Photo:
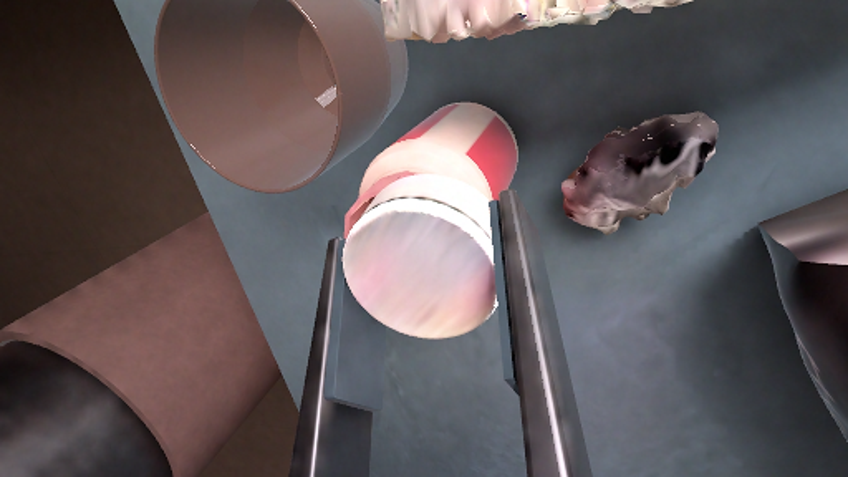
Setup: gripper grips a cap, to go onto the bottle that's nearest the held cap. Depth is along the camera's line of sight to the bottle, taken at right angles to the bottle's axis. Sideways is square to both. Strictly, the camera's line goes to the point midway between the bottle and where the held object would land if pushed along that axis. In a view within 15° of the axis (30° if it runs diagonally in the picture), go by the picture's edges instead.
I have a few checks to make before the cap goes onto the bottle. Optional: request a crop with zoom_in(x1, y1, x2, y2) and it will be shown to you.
zoom_in(280, 0, 680, 400)
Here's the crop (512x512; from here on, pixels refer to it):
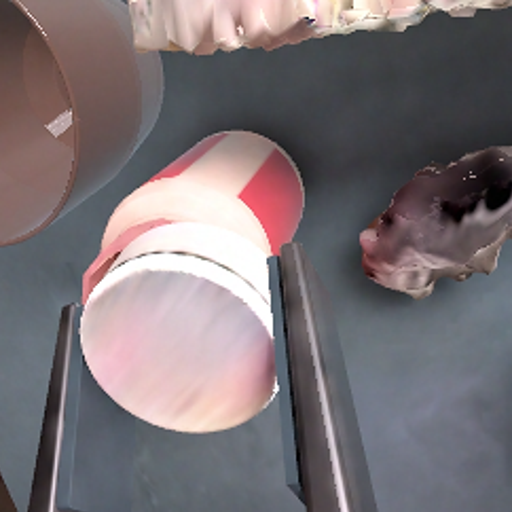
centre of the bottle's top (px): (148,311)
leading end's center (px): (198,306)
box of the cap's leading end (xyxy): [110, 219, 292, 379]
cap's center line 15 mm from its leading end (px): (182,345)
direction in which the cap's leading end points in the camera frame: [0.23, -0.52, 0.82]
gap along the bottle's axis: 3 mm
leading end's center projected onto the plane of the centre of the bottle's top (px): (201,300)
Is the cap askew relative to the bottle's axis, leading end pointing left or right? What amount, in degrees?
left, 6 degrees
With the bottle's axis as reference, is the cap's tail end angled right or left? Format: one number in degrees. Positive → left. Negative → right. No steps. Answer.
-6
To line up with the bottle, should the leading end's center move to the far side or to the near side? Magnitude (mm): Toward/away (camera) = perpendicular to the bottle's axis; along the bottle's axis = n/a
far side, 11 mm
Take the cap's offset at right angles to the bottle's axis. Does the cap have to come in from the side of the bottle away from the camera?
No
